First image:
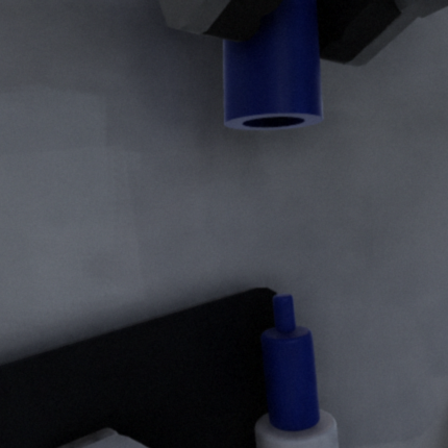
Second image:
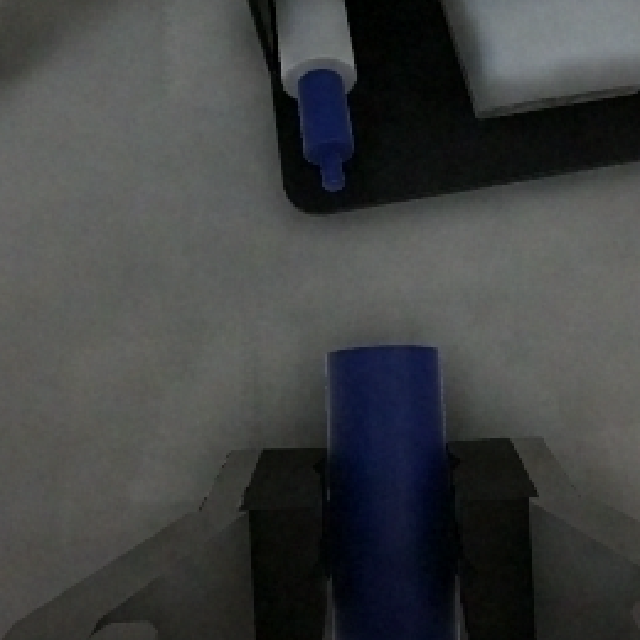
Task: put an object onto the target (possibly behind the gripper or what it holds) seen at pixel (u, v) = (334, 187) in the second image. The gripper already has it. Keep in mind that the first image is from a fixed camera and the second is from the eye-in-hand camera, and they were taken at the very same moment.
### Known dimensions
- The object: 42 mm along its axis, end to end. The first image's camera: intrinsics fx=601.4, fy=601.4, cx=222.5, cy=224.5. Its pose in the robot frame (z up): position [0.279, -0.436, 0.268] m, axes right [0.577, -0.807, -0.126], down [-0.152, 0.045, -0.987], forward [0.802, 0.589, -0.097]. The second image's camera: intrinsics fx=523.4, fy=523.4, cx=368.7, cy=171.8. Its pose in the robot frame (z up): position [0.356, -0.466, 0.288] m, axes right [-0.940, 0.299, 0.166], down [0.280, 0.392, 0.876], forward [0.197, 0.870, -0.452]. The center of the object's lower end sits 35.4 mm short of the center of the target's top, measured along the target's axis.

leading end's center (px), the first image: (273, 122)
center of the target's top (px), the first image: (282, 294)
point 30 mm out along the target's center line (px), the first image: (265, 152)
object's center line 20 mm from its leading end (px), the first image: (269, 17)
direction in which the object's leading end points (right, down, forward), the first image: [0.04, 1.00, 0.00]
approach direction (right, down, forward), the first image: [0.13, 0.99, 0.10]
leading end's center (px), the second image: (382, 353)
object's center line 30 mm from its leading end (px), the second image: (393, 575)
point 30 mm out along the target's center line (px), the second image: (356, 332)
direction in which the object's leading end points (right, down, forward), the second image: [-0.04, -0.90, 0.44]
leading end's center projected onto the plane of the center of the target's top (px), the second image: (350, 168)
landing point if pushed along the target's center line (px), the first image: (294, 302)
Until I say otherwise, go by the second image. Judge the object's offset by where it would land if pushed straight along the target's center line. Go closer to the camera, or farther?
Farther.
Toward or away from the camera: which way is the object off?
Toward the camera
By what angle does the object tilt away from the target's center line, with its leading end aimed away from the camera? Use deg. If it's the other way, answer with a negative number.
-1
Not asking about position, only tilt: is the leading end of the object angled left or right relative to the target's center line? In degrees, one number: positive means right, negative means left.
7
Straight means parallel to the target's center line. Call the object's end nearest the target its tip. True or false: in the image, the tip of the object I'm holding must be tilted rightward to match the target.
False
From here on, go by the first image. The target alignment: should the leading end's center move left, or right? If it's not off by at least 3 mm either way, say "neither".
neither
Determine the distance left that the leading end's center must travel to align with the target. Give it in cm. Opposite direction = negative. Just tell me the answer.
0.23
